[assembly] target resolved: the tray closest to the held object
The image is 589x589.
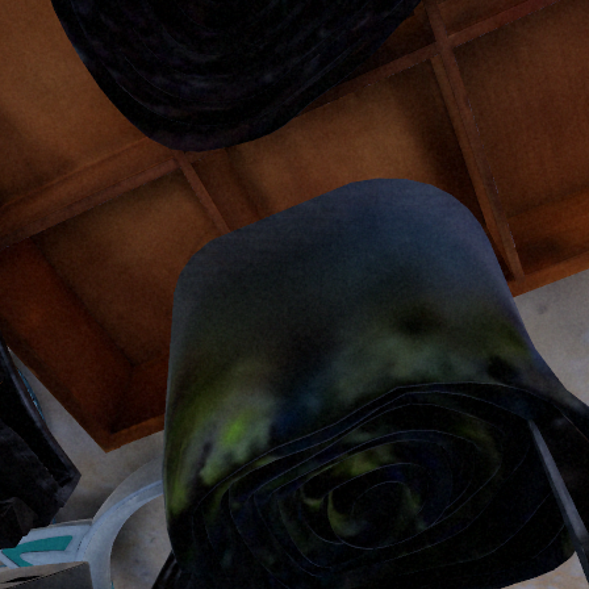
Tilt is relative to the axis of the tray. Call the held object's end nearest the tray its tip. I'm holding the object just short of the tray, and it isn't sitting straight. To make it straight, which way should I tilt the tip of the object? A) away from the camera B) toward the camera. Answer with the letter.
A

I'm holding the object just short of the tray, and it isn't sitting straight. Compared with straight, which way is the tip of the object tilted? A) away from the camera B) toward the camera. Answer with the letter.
B

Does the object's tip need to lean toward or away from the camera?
It needs to lean away from the camera.

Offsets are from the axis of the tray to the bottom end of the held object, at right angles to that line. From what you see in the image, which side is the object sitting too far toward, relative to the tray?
The left

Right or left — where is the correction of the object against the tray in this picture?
Right

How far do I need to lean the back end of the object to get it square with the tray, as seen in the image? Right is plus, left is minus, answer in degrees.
-2°
